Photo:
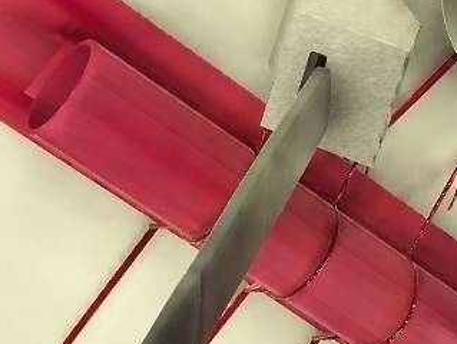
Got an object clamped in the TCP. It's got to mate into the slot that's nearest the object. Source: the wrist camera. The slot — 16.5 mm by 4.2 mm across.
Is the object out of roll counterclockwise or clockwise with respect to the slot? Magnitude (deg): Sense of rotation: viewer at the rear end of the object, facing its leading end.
14° counterclockwise
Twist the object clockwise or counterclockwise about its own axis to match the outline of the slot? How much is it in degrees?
14° clockwise
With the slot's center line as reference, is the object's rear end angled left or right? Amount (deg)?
1° right
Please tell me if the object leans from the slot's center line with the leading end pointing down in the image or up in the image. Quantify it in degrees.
0°
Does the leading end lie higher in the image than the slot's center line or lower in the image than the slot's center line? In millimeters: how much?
1.7 mm lower
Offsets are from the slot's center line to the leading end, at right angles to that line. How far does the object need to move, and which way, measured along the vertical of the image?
1.7 mm toward the top
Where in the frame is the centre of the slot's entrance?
(309,86)
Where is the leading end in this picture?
(323,95)
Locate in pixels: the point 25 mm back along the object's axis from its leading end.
(304,129)
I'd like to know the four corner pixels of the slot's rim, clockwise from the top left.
(310,50), (328,56), (307,123), (290,116)
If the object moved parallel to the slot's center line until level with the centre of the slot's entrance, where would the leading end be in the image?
(324,94)
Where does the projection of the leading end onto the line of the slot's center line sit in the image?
(308,87)
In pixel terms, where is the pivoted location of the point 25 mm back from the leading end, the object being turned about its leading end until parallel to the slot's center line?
(302,129)
